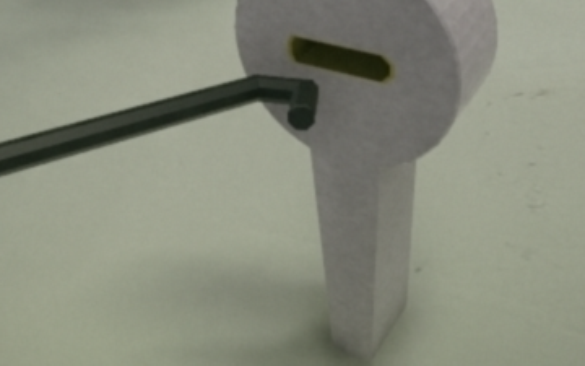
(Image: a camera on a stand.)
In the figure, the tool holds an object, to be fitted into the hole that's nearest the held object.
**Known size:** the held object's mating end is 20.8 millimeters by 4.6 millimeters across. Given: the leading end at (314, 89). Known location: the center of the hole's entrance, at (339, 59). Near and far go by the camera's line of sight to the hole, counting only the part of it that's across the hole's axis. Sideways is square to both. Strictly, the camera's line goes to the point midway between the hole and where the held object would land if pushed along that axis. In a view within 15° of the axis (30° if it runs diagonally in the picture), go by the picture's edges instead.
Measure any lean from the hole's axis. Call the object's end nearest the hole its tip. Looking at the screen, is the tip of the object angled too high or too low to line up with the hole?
Too low
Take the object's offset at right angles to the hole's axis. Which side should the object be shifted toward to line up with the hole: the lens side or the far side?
the far side
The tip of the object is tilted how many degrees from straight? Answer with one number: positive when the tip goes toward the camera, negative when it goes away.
+2°
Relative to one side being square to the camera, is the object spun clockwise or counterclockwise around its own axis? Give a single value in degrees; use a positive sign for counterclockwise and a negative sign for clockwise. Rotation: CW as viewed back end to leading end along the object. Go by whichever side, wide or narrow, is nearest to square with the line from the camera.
-25
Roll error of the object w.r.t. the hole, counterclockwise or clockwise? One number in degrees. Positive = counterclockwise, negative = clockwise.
5
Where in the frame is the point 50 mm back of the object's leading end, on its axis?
(78, 159)
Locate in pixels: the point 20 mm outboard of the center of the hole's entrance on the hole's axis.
(289, 107)
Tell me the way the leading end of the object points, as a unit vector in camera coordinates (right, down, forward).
[0.74, -0.13, 0.66]
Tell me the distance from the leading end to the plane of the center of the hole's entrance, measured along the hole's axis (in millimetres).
15.3 mm
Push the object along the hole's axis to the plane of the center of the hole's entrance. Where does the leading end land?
(351, 53)
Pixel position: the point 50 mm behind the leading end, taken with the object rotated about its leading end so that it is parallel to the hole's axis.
(148, 253)
